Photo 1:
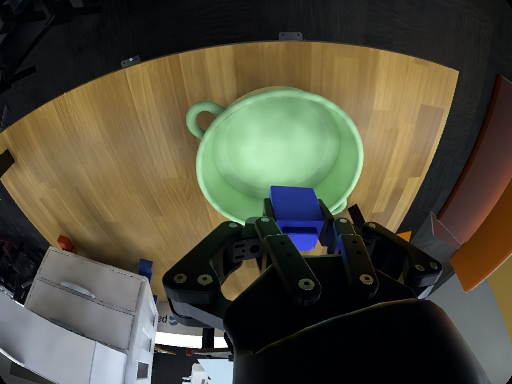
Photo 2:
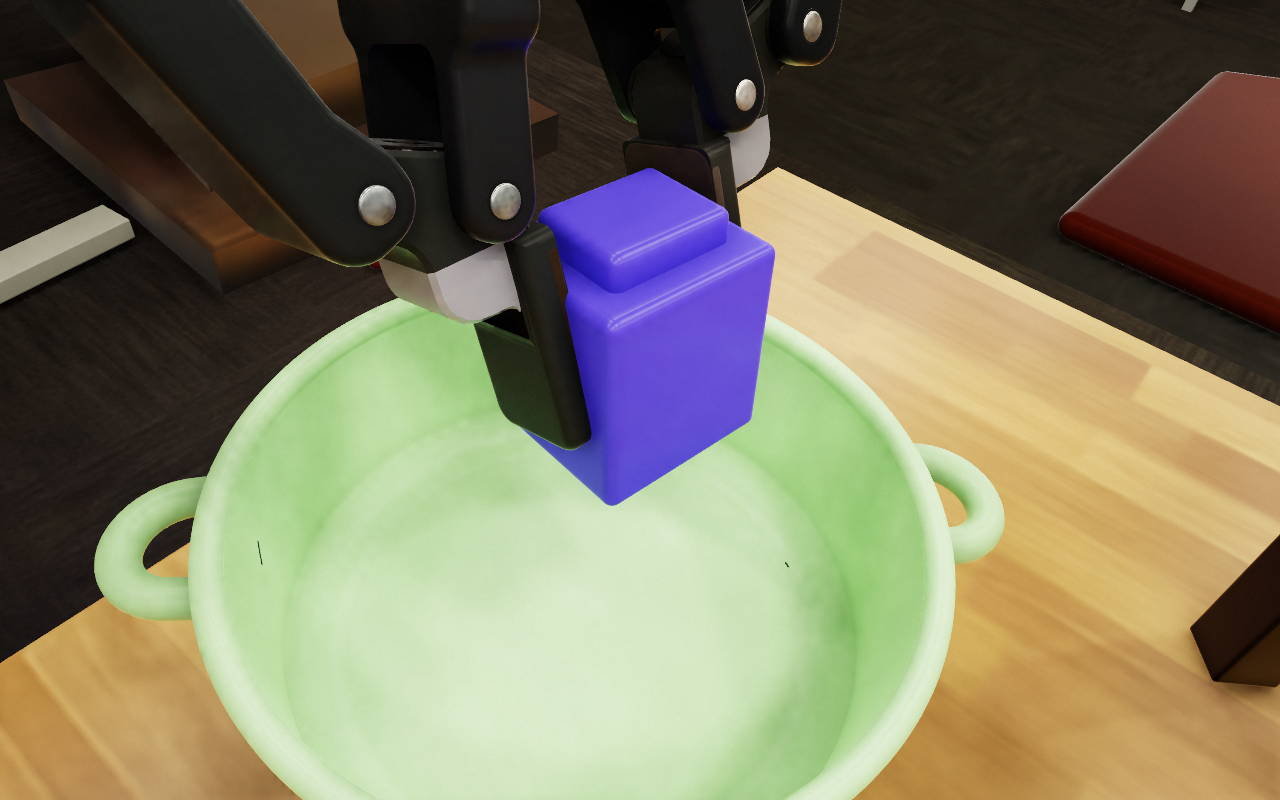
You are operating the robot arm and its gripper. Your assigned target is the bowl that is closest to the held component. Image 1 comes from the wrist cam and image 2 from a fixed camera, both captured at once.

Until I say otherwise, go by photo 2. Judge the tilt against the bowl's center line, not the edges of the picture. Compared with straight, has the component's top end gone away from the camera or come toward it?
Away
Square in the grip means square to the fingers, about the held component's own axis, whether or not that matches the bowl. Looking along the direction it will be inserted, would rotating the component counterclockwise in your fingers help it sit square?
Yes
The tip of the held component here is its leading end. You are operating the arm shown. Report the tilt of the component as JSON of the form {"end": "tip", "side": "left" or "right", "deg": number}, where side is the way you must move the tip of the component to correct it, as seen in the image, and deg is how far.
{"end": "tip", "side": "left", "deg": 4}
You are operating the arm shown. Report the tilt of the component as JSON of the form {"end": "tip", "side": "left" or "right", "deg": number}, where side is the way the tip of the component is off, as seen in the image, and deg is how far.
{"end": "tip", "side": "right", "deg": 4}
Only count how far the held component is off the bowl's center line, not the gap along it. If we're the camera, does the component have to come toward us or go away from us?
away from us
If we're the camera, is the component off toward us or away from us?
toward us
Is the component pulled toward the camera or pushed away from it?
pulled
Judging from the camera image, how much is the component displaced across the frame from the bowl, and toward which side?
7 mm toward the right
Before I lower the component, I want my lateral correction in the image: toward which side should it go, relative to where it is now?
The left.
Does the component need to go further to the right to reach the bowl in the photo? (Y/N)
N
